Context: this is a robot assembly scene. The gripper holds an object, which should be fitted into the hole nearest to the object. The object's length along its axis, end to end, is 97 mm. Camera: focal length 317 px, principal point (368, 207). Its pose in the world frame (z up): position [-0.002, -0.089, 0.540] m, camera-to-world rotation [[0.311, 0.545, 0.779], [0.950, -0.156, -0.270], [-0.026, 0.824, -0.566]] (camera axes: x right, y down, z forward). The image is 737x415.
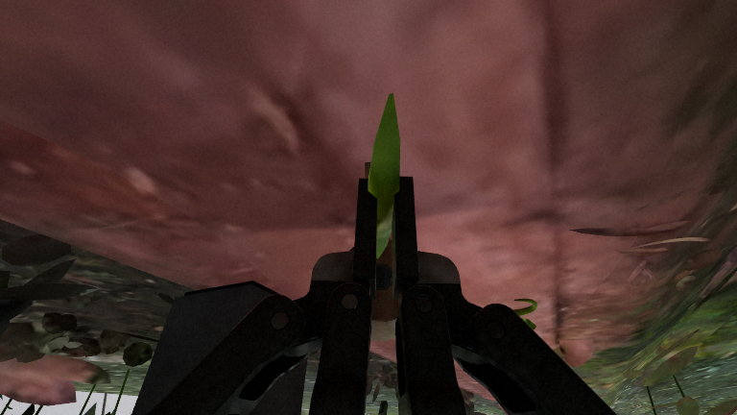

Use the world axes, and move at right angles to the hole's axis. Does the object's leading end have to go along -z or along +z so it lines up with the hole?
+z
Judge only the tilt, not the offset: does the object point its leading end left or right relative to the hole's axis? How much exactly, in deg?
left, 1 deg
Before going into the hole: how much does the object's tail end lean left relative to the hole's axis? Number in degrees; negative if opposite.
-1
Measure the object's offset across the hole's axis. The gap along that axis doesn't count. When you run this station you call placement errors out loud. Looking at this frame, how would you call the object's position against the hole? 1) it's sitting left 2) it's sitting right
1
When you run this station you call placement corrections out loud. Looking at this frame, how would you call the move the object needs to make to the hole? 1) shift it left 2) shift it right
2
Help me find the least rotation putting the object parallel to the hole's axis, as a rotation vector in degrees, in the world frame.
[0, -2, 1]
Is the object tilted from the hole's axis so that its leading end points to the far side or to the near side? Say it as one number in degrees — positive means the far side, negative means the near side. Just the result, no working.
2
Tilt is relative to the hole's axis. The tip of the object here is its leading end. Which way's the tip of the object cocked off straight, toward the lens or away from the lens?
Away
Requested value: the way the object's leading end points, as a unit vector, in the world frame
[0.95, -0.32, -0.03]
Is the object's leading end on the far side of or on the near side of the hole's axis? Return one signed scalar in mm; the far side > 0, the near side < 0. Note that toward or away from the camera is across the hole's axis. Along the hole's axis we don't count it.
8
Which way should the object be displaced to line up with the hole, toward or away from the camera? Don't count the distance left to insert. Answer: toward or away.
toward
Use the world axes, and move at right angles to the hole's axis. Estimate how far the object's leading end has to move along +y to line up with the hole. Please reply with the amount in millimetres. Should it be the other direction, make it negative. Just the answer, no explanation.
1
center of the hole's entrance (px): (380, 276)
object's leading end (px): (377, 257)
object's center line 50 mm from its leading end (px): (382, 202)
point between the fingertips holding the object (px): (384, 195)
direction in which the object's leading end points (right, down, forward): [-0.01, 0.54, 0.84]
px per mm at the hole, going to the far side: 1.9
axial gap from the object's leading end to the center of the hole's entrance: 4 mm
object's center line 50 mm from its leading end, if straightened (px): (379, 198)
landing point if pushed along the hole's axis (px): (377, 261)
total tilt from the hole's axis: 2 deg
